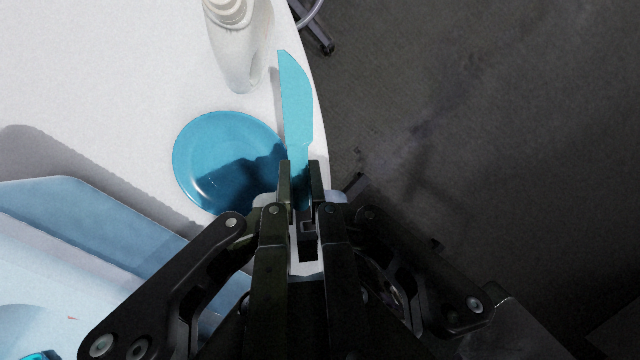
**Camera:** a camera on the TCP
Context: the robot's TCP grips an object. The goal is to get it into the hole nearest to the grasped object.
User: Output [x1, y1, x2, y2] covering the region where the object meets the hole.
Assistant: [260, 140, 360, 240]
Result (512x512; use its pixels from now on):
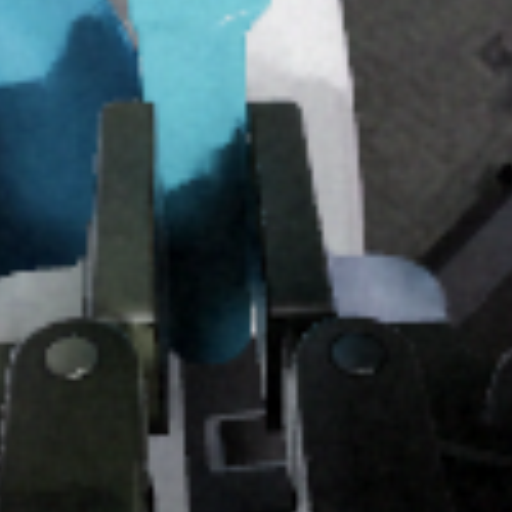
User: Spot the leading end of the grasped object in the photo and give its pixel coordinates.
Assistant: (208, 359)
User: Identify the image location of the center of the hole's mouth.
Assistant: (281, 436)
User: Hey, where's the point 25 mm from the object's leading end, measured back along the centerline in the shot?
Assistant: (201, 225)
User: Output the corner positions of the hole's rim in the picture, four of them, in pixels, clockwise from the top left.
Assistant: (216, 419), (340, 407), (349, 454), (220, 467)
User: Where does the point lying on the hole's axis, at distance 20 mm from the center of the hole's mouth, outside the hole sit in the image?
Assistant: (280, 339)
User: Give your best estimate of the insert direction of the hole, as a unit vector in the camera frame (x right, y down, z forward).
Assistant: [0.00, 0.79, 0.61]
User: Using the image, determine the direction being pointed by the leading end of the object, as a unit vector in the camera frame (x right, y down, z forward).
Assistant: [-0.01, 0.81, 0.59]
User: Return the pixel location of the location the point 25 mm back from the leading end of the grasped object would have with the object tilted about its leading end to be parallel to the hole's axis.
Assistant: (199, 229)
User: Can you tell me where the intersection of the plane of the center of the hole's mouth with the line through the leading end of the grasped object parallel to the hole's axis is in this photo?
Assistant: (211, 393)
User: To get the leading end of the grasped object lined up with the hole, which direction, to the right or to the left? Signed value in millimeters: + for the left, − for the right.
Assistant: -10.2
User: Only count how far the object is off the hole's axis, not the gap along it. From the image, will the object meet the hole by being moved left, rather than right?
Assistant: No
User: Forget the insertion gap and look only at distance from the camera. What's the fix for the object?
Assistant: Move it toward the camera.
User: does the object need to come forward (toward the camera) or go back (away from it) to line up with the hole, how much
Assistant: forward, 9.3 mm
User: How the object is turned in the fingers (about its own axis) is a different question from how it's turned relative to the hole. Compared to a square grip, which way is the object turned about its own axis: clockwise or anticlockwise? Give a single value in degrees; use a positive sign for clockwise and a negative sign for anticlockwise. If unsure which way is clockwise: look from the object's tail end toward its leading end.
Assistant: 3
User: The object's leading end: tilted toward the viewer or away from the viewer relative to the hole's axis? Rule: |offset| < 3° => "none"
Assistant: none
